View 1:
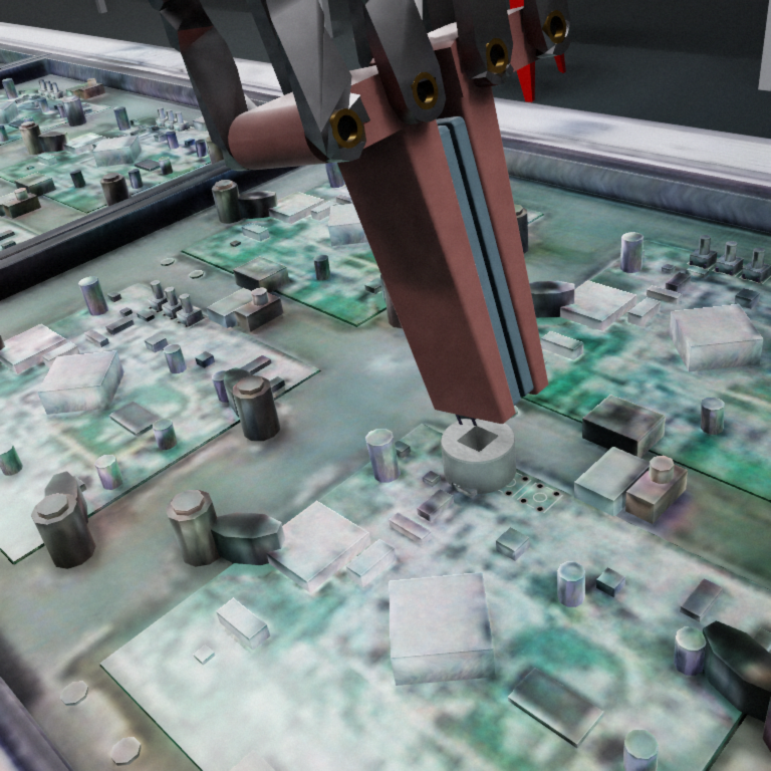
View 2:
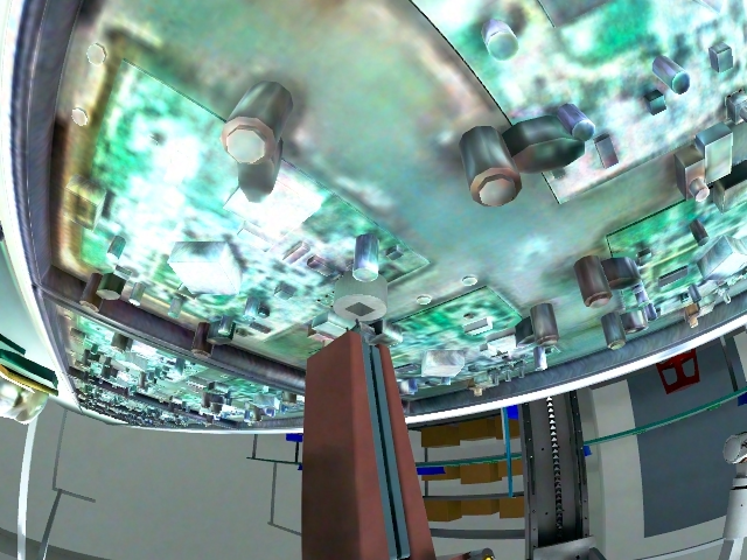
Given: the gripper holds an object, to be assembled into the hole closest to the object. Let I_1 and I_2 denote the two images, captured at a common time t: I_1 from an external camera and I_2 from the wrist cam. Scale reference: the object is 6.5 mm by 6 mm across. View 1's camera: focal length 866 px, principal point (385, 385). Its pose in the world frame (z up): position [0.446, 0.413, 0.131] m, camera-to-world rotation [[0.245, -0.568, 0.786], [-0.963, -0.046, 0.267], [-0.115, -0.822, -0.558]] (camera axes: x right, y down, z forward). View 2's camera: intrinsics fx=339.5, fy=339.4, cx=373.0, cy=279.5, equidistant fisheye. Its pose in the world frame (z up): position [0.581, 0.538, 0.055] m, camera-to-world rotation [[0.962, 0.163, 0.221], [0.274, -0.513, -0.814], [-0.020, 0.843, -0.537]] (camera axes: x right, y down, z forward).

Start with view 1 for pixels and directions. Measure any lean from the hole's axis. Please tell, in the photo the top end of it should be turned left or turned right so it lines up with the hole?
right
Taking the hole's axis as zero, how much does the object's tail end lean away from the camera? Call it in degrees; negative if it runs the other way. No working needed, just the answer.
12
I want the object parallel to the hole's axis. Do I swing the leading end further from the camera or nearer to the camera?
further
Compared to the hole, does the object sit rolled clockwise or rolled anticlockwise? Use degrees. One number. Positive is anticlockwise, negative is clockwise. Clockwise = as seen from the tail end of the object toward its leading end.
1
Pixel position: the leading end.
(476, 417)
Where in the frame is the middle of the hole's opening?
(477, 438)
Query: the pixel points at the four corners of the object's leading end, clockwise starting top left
(459, 424), (477, 410), (493, 411), (476, 426)
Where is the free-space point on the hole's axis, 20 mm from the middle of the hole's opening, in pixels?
(472, 366)
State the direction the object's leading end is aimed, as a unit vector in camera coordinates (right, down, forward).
[0.38, 0.87, 0.33]
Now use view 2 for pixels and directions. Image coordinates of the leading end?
(359, 326)
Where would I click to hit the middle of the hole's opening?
(360, 309)
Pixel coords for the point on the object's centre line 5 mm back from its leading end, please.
(362, 339)
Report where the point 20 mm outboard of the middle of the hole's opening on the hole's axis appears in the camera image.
(357, 370)
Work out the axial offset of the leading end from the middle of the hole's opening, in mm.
5.9 mm
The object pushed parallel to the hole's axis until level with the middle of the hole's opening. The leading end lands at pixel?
(360, 309)
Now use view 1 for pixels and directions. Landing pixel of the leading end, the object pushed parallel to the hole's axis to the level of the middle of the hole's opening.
(478, 438)
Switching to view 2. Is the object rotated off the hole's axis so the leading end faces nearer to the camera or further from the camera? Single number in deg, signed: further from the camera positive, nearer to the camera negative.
16
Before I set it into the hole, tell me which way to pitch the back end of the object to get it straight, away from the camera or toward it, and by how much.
Away from the camera by 16°
